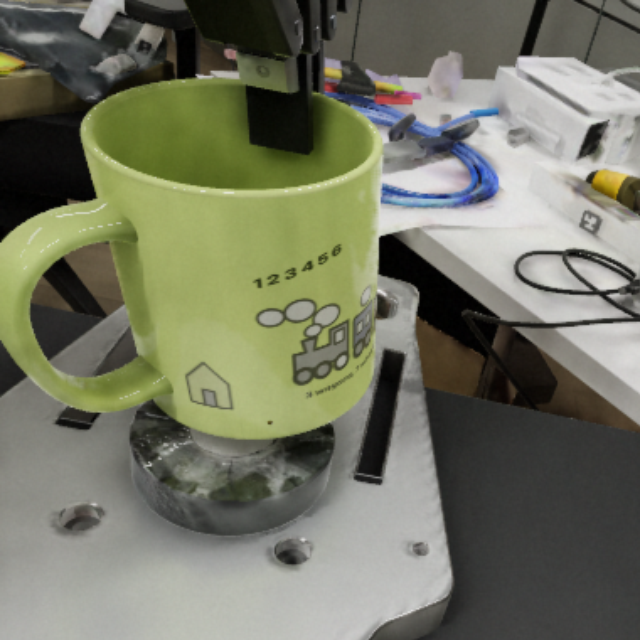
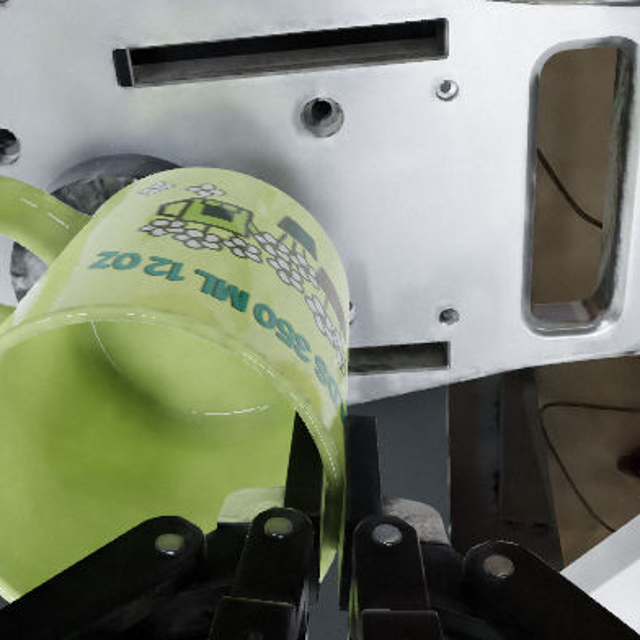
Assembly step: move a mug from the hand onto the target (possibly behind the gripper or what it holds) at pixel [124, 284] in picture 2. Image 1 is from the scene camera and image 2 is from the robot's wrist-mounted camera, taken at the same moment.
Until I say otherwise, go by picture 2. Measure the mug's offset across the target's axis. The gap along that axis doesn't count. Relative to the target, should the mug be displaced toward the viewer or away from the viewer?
Away from the viewer

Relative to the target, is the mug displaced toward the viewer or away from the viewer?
Toward the viewer

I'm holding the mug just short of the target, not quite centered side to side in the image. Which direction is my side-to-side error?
Rightward.

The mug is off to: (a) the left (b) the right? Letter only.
b

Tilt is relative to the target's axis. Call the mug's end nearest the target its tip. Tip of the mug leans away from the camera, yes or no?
Yes

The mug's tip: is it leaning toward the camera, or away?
away

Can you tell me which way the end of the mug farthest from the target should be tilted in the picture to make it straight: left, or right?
Right

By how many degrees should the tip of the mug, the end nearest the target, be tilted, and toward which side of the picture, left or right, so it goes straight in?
6° to the left

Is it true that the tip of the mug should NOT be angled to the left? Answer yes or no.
no
